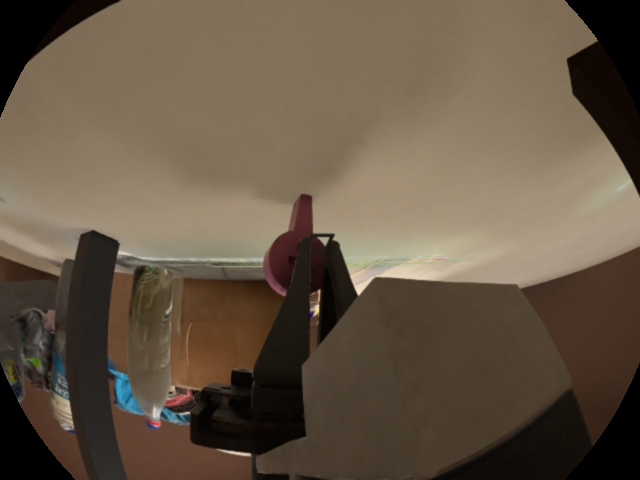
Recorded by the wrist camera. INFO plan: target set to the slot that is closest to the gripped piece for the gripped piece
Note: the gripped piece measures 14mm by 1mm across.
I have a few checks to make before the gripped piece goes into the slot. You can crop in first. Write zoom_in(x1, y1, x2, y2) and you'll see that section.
zoom_in(250, 200, 350, 300)
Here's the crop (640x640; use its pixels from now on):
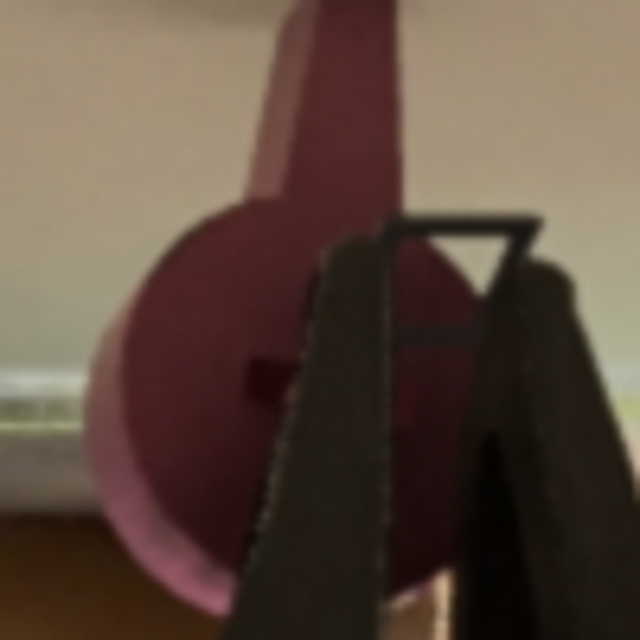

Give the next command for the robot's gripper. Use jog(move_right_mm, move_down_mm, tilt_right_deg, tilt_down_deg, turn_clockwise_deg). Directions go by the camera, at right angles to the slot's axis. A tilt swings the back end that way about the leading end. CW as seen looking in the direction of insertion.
jog(-4.1, 2.7, 11, 15, 8)

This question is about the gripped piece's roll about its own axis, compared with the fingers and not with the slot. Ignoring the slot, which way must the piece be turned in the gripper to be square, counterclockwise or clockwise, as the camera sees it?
It must be turned clockwise in the gripper.

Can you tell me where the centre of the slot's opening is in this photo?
[330, 392]

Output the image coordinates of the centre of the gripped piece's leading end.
[415, 340]

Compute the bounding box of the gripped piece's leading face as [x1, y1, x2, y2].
[341, 334, 487, 346]

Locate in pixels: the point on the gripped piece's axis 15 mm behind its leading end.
[452, 246]

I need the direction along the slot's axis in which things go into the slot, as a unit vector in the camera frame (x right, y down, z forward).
[-0.43, 0.32, 0.84]

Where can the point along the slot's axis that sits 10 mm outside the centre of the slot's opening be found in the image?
[370, 366]

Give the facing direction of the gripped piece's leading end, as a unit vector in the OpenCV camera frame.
[-0.23, 0.57, 0.79]

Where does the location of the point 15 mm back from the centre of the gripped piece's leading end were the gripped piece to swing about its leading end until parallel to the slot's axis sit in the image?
[488, 291]

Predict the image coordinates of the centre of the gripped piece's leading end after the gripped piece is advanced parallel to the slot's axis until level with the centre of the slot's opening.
[369, 370]
